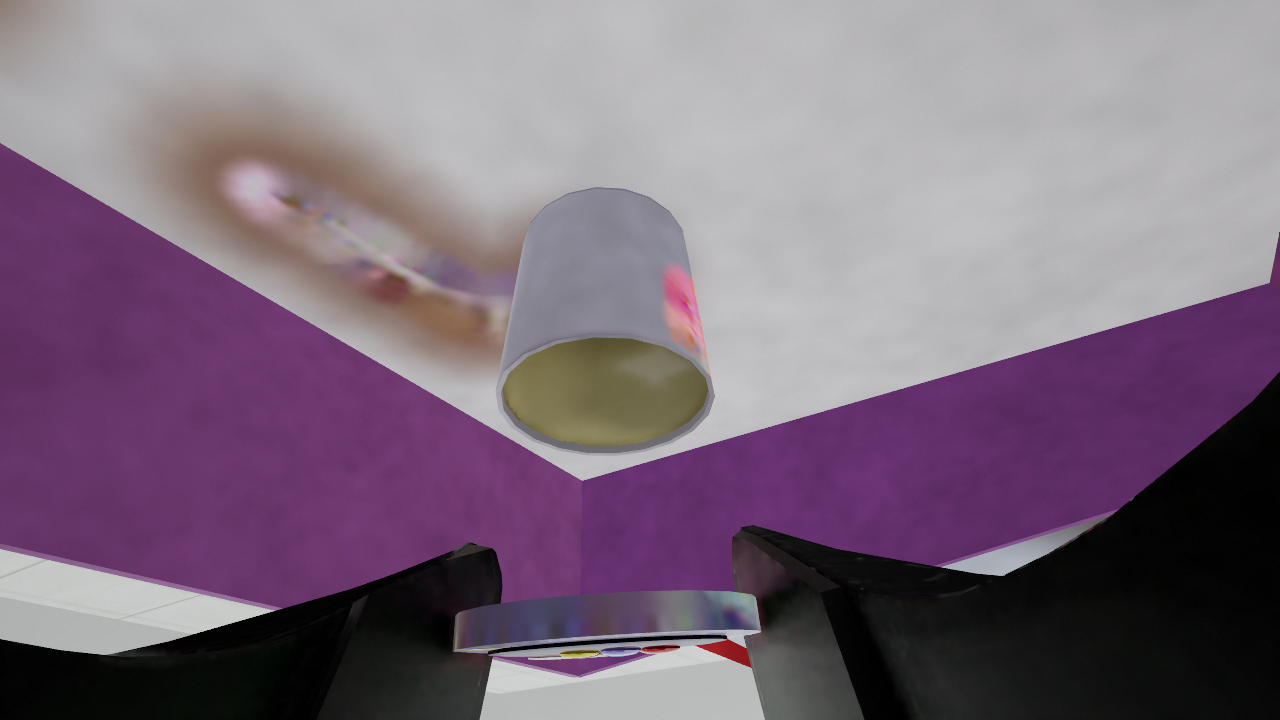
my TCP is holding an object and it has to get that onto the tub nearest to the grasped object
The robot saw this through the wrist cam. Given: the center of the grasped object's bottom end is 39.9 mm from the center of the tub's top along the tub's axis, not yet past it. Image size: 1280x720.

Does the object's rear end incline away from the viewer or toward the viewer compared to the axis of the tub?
Away
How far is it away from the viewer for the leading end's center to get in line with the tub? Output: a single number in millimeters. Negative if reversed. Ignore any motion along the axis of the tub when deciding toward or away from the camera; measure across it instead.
0.0
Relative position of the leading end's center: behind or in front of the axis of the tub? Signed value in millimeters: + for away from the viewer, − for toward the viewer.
0.0
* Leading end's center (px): [608, 609]
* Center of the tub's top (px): [606, 403]
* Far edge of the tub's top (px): [606, 439]
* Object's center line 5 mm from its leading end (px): [609, 643]
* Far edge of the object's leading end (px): [607, 620]
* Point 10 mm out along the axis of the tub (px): [606, 447]
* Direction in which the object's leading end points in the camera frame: [-0.06, -0.89, 0.45]
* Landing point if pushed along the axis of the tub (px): [606, 403]
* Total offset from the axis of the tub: 0.1 mm
